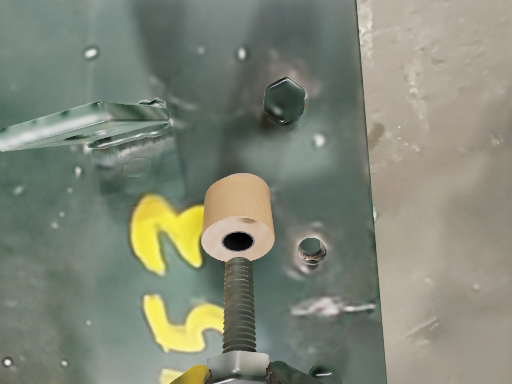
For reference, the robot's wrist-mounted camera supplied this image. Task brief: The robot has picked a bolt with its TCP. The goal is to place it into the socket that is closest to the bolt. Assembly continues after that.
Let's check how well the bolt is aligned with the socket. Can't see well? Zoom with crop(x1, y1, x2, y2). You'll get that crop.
crop(150, 154, 380, 384)
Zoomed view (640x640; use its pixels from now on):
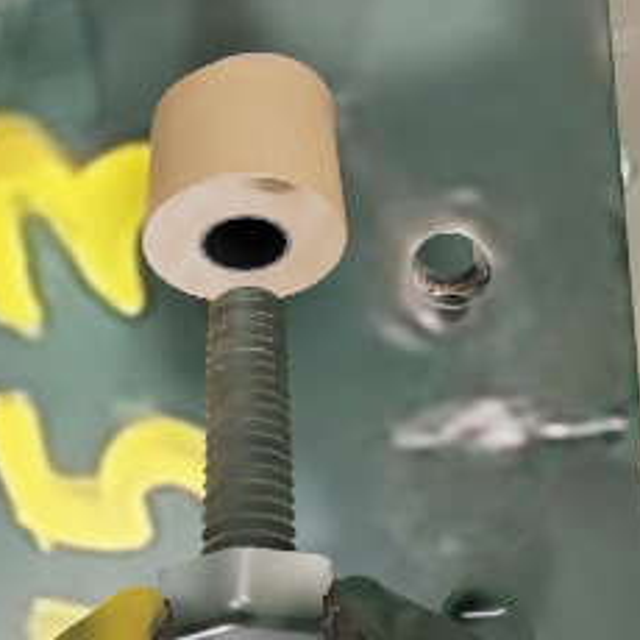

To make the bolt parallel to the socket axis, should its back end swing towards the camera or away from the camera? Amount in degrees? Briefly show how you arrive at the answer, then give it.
If it were straight, the bolt would be seen about 56° from end-on
It's seen about 57° from end-on
Its back end leans 57 - 56 = 1° away from the camera, so its leading end points towards the camera
Answer: Towards, 1°

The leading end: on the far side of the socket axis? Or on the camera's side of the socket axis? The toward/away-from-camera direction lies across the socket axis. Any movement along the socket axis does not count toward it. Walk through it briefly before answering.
Leading end at [247, 305], socket at [245, 244]
Gap along the axis ≈ 11.5 mm
Pushed straight in, it lands at [245, 229]
Its miss has a component of 15.2 px towards the camera
Scale that way ≈ 4.76 px/mm
Offset = 15.2 / 4.76 = 3.2 mm
Answer: Camera's side
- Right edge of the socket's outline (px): [287, 243]
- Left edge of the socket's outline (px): [203, 245]
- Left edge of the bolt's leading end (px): [207, 305]
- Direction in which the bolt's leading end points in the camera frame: [-0.05, -0.69, 0.72]
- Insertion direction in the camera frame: [-0.06, -0.68, 0.73]
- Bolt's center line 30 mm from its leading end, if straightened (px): [251, 577]
